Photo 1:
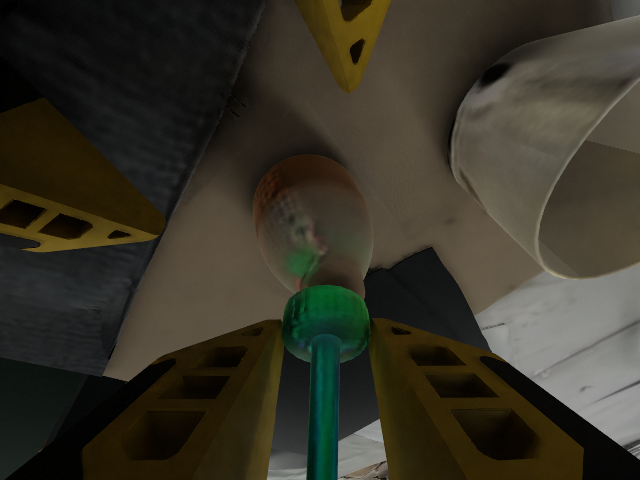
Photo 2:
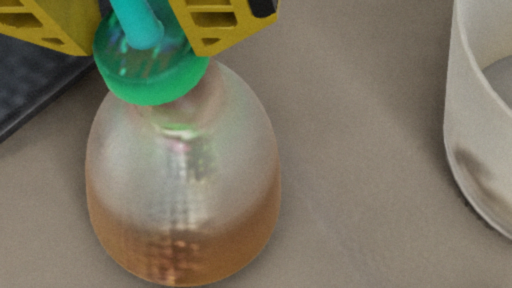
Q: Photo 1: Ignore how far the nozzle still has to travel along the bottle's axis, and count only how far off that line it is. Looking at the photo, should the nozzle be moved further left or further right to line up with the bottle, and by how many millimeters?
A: Further right, 5.7 mm
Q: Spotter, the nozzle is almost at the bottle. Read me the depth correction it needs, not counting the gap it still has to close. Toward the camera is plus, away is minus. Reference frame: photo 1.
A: -1.3 mm
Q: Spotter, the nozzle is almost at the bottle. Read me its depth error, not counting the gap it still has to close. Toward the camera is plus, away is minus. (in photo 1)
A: +1.3 mm
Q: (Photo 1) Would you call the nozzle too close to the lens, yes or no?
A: Yes
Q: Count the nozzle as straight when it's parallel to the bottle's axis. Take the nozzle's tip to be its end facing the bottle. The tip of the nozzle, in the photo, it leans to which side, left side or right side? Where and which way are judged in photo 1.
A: right
